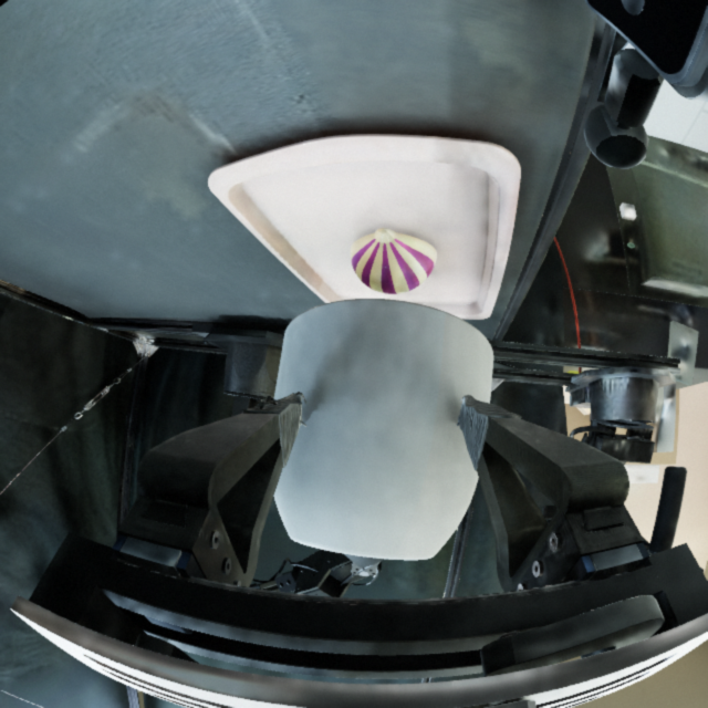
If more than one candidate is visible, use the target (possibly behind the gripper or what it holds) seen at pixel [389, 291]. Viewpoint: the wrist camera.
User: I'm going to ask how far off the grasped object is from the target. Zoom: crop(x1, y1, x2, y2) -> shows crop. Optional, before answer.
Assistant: crop(270, 220, 550, 500)
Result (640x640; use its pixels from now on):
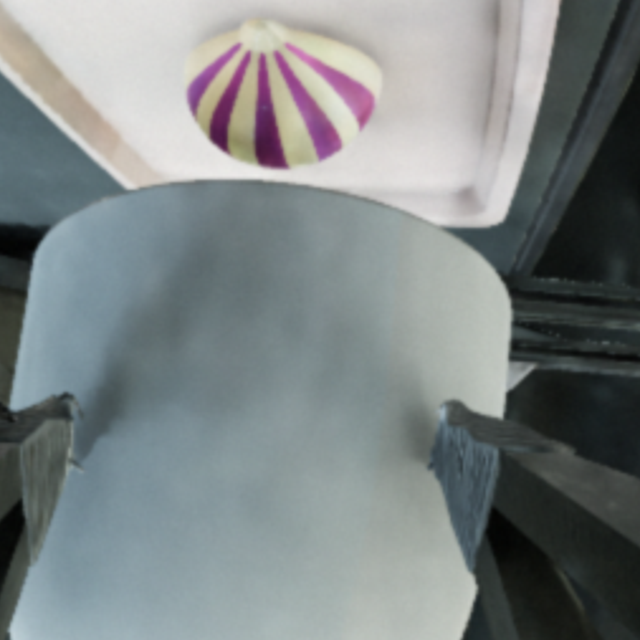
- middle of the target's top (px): (272, 162)
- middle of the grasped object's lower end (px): (269, 311)
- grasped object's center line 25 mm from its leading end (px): (259, 401)
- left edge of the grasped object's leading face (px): (40, 284)
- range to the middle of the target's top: 23.1 cm
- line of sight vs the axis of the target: 69.1 deg
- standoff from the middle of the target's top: 41 mm
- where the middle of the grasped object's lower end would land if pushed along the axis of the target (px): (286, 163)
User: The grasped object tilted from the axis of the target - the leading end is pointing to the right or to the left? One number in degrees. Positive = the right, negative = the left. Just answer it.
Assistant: 0.0
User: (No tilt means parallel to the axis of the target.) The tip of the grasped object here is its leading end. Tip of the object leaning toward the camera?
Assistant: No
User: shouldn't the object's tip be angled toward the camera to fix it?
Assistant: yes
